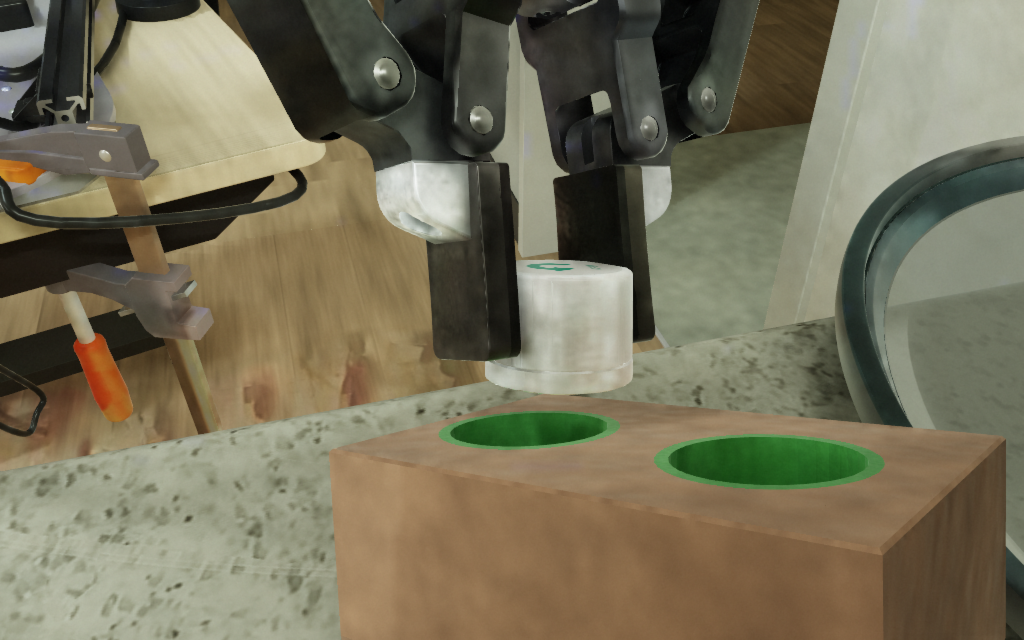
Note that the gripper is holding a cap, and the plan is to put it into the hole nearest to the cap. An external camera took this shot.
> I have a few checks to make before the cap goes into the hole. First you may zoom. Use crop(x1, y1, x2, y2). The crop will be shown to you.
crop(320, 240, 670, 590)
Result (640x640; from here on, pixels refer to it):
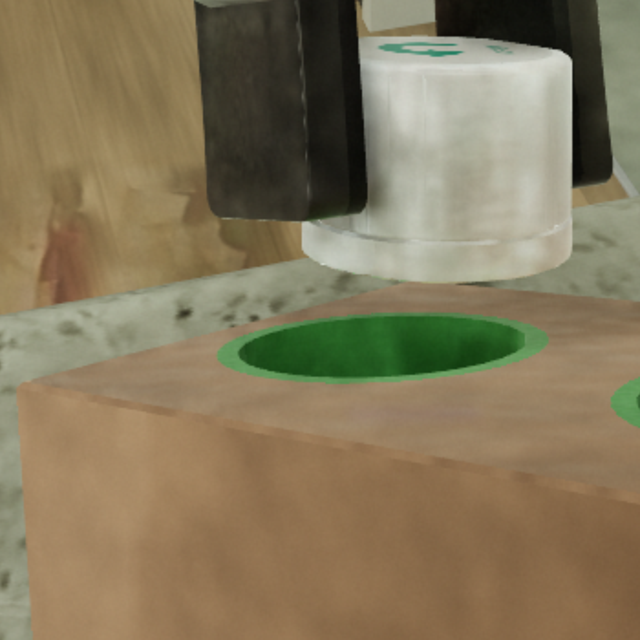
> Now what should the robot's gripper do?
Swing the cap's rear end 4° left and 5° farther from the camera, pivoting on its leading end. Move the cap 6 mm left and 6 mm closer to the camera. Then push it straight in.
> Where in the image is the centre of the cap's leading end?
(436, 248)
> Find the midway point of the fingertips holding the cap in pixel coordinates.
(415, 203)
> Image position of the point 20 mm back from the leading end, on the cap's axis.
(440, 75)
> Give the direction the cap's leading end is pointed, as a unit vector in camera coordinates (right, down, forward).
[-0.02, 0.98, 0.18]
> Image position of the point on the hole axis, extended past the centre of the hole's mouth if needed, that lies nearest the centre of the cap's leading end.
(378, 259)
